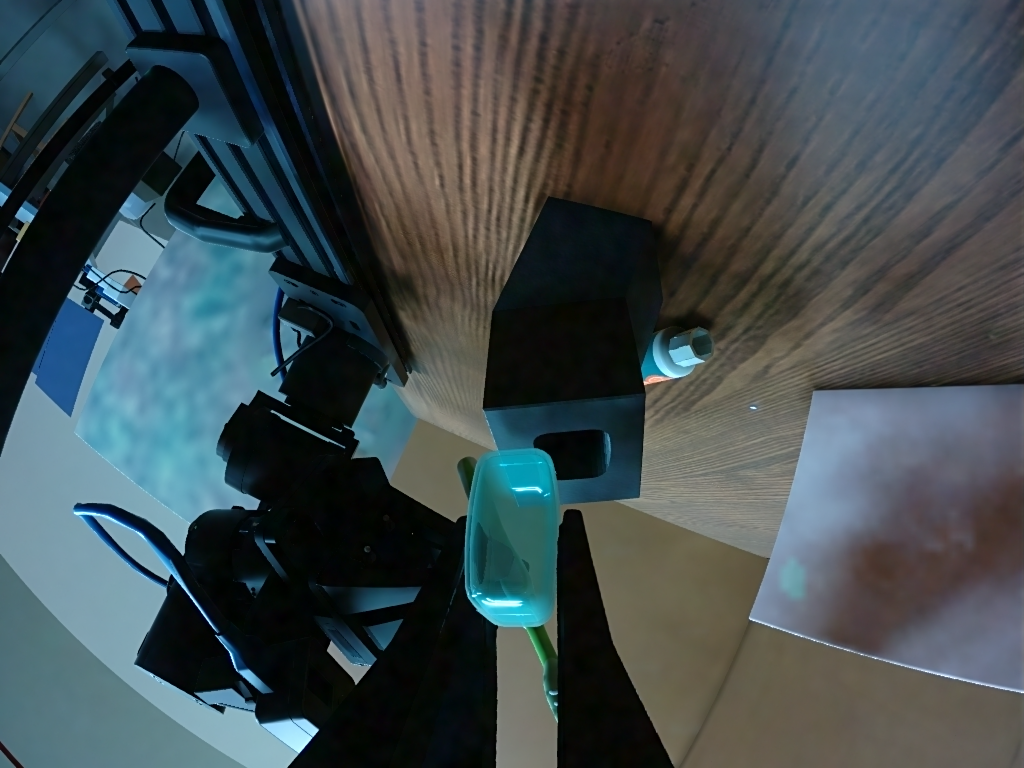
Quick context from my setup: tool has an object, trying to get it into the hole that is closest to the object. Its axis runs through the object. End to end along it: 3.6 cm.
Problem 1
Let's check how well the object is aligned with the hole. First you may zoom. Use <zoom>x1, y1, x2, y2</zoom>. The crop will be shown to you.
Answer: <zoom>290, 250, 740, 700</zoom>
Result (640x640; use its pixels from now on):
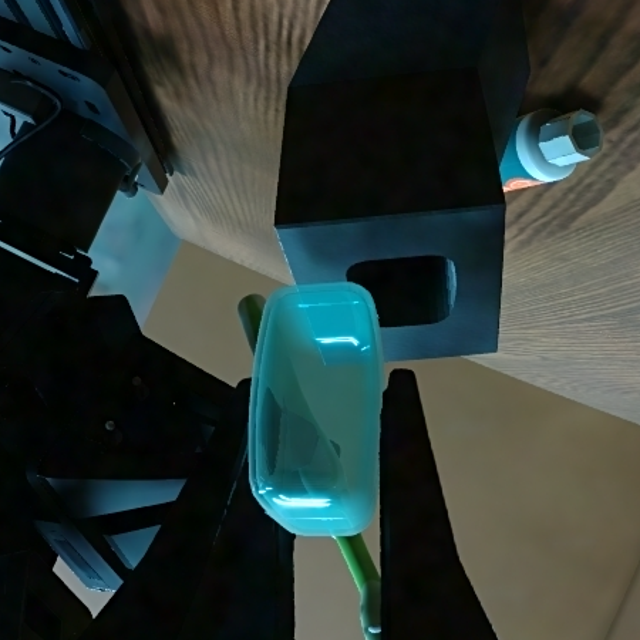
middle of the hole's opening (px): (403, 294)
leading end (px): (328, 313)
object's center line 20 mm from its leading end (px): (322, 422)
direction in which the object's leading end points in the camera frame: [0.05, -0.72, 0.69]
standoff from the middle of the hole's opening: 11 mm
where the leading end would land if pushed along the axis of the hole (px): (329, 259)
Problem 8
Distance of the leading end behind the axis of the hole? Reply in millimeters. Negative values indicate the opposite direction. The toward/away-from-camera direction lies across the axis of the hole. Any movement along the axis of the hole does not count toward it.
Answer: -11
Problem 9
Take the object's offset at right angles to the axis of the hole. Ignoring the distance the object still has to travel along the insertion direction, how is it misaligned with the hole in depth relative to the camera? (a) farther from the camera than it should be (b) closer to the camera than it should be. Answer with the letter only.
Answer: b
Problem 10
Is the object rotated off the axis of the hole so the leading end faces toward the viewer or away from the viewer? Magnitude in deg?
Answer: 1° away
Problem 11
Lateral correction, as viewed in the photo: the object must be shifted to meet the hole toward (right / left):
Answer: Right
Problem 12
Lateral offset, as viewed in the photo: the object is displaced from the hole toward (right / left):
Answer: Left
